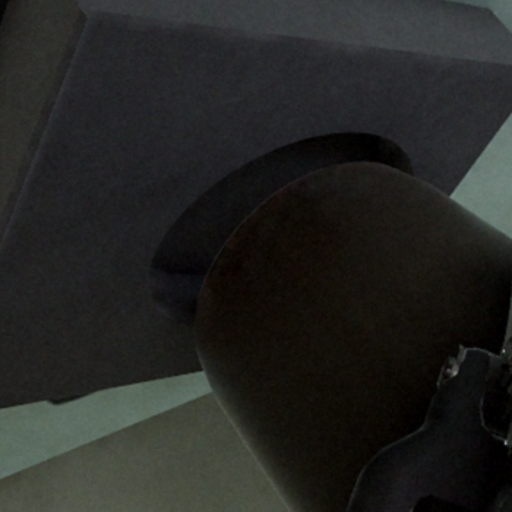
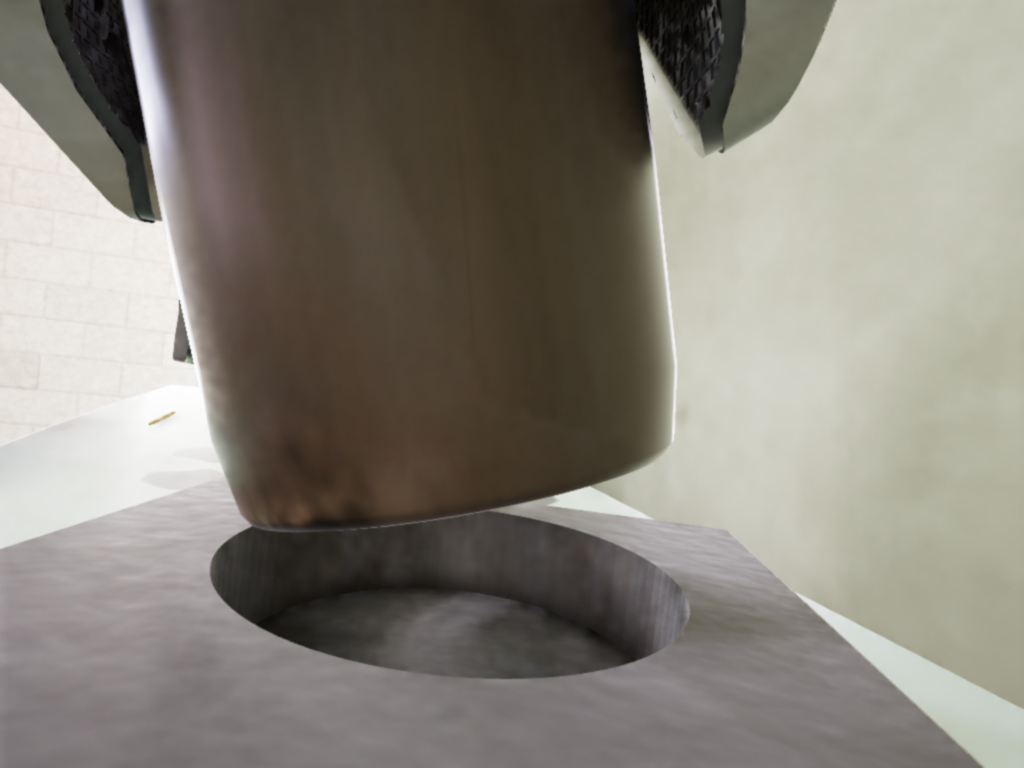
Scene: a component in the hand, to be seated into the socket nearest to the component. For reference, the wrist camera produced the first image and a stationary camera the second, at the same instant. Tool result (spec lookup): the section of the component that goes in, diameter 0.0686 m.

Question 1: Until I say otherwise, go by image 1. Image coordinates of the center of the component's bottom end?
[314, 277]

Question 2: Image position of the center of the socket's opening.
[289, 237]

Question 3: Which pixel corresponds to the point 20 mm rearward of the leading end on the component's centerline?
[364, 327]

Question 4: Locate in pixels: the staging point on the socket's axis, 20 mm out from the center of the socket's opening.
[326, 301]

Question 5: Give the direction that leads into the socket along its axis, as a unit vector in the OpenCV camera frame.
[-0.50, -0.70, 0.51]

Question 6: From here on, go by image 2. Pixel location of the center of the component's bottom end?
[465, 477]

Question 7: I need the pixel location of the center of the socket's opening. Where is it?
[458, 561]

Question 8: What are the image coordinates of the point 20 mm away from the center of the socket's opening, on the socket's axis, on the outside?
[473, 434]

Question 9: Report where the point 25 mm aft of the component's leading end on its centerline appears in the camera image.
[439, 318]

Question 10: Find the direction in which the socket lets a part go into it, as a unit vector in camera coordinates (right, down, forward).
[-0.12, 0.99, 0.03]

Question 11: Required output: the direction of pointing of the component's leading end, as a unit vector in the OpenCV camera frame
[0.16, 0.99, 0.00]

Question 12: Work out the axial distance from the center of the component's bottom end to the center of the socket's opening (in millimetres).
13.1

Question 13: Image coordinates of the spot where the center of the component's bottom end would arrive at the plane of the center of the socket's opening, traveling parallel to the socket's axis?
[455, 560]

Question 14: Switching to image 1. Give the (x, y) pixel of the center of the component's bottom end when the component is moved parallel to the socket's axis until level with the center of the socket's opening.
[290, 236]

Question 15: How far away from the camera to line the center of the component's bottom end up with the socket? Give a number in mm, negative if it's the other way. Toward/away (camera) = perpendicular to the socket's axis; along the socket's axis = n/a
0.3

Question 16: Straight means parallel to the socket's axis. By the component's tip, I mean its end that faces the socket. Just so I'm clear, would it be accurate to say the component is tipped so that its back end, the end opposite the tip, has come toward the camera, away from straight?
Yes

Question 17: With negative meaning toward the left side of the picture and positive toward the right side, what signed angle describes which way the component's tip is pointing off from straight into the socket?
-12°

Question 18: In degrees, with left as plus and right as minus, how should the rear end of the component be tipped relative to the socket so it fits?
+12°

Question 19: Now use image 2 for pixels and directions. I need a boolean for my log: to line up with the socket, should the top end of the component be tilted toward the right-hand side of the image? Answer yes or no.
yes

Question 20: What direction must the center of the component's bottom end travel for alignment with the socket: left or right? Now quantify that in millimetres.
0.4 mm right
